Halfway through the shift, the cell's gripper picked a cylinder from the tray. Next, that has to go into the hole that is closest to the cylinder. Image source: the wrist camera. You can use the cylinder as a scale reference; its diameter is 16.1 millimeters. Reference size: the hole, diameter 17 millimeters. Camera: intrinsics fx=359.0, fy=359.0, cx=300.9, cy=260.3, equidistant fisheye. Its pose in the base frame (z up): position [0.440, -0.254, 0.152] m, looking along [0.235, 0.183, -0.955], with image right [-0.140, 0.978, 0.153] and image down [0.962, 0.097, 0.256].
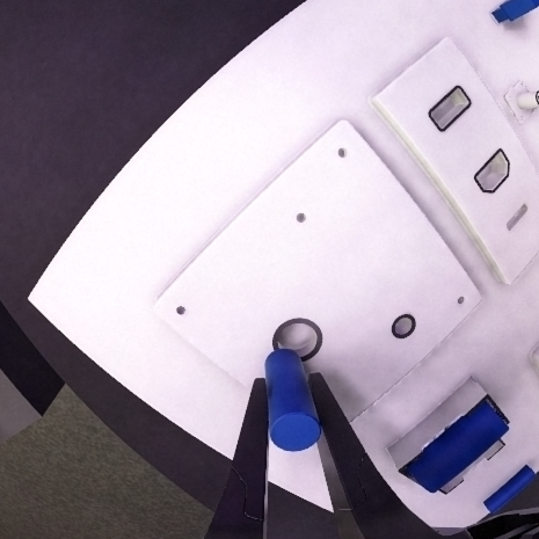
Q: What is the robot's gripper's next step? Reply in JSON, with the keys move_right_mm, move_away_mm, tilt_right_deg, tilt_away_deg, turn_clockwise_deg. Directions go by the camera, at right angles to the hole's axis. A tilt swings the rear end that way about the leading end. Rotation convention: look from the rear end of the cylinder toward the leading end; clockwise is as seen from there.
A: {"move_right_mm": 8.6, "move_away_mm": -7.9, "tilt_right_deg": 1, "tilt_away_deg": 5, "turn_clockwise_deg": 0}

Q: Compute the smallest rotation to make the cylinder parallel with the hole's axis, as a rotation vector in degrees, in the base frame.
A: [-2, 4, 0]

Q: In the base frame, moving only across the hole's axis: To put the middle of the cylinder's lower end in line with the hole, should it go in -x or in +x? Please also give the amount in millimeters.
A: 10.4 mm -x

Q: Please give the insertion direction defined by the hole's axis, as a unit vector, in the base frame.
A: [0.00, 0.00, -1.00]

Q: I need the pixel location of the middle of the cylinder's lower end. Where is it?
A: (283, 364)

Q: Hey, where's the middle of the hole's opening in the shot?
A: (297, 341)

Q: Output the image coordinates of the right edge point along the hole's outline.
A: (317, 336)

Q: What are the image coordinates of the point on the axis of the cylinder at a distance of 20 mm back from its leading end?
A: (287, 387)

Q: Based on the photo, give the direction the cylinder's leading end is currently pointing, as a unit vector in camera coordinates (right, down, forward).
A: [-0.13, -0.18, 0.98]

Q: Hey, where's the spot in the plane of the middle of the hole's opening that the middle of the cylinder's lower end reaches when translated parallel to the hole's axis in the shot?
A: (282, 361)
